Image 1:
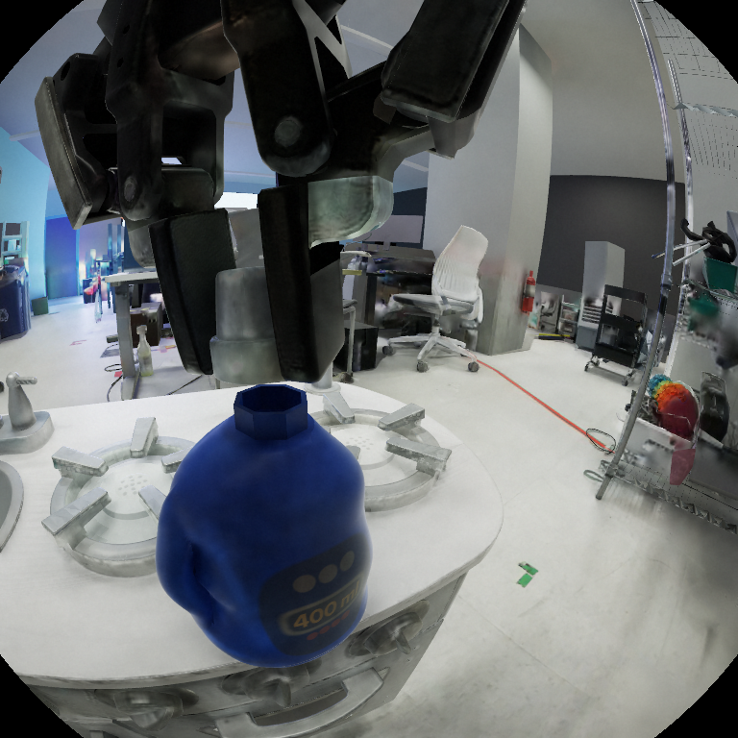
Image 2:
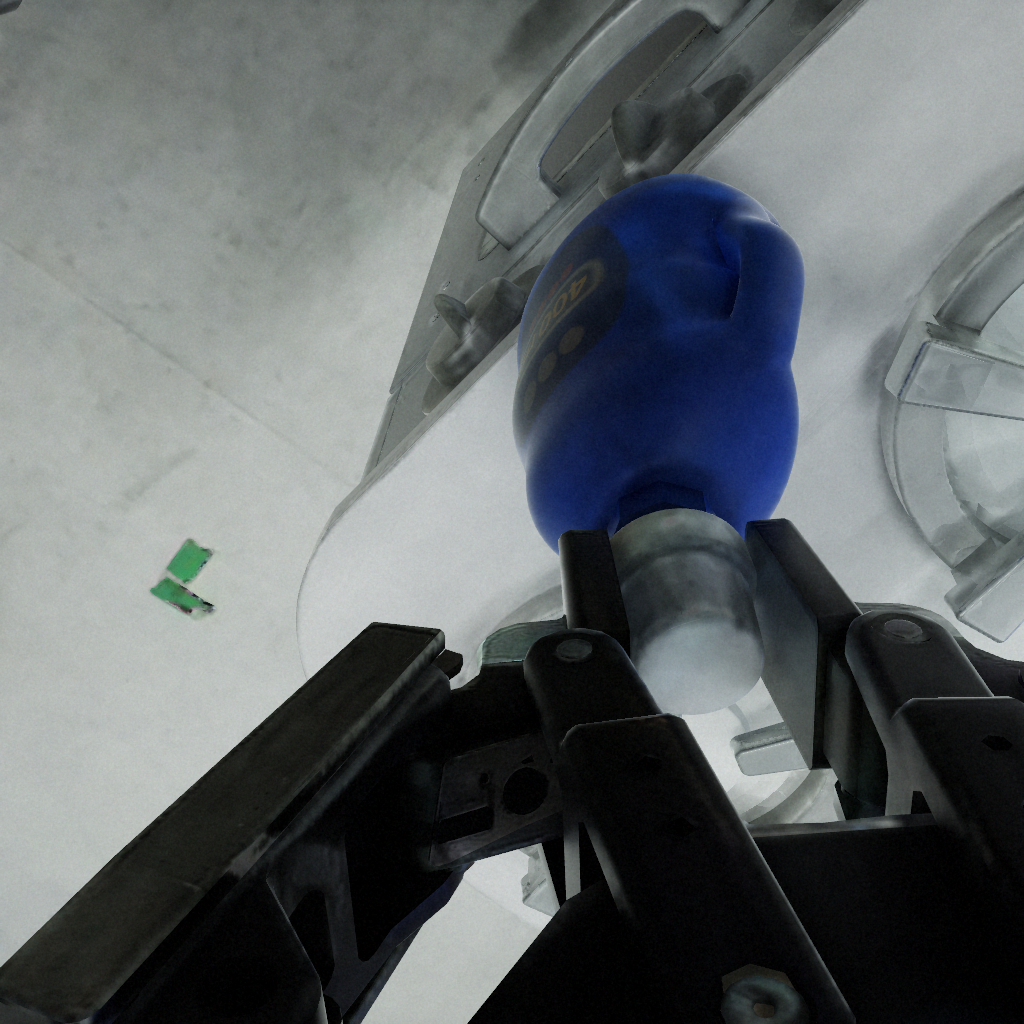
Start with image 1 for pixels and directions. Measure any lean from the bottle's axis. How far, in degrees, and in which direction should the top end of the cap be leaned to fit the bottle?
5° to the right

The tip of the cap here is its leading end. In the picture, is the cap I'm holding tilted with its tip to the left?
No

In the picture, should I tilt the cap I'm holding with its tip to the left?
Yes

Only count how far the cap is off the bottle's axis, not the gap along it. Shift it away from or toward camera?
Away

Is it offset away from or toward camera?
Toward

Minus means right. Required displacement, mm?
-1 mm

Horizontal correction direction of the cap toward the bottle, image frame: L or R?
R

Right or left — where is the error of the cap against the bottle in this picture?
Left

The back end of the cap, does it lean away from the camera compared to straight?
Yes

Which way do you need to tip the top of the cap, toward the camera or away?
toward

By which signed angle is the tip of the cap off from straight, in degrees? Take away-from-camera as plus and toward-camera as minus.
-3°
